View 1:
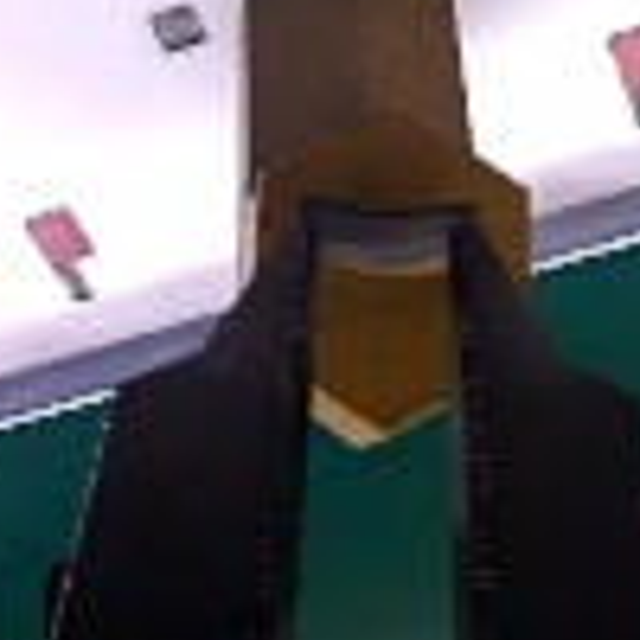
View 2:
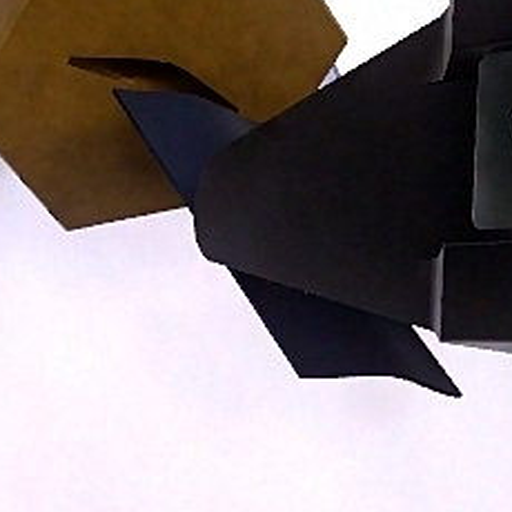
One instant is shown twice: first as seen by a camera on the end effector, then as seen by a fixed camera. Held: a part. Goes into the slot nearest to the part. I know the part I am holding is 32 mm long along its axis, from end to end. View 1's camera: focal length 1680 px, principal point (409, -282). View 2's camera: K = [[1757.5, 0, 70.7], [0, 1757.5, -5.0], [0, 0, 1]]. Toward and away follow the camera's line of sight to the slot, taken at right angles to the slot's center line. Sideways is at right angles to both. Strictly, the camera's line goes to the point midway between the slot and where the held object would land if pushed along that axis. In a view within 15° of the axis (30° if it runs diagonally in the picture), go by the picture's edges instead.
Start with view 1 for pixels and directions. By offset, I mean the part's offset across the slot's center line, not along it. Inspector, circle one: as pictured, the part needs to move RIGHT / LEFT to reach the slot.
Right
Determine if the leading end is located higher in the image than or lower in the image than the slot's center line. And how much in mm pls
lower, 0.2 mm
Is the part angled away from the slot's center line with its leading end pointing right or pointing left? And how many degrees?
right, 6°
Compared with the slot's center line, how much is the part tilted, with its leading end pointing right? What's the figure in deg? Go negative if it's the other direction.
6
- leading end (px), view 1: (382, 261)
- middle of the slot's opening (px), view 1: (393, 263)
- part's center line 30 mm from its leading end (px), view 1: (388, 211)
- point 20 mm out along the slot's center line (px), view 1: (421, 235)
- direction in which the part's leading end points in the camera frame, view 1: [-0.03, 0.43, 0.90]
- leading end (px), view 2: (191, 101)
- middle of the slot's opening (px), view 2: (161, 77)
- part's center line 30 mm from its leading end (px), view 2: (376, 365)
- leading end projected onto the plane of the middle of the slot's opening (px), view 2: (178, 79)
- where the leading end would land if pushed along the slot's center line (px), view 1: (379, 265)
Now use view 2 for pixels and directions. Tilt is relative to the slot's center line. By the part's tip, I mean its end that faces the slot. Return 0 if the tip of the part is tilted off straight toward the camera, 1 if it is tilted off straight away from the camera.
0
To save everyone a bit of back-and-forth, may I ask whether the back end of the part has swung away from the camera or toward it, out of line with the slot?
Away
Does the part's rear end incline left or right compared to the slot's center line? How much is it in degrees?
right, 3°
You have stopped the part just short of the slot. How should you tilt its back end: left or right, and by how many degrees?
Left, 3°
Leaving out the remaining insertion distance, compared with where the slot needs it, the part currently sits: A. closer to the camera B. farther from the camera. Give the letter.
B
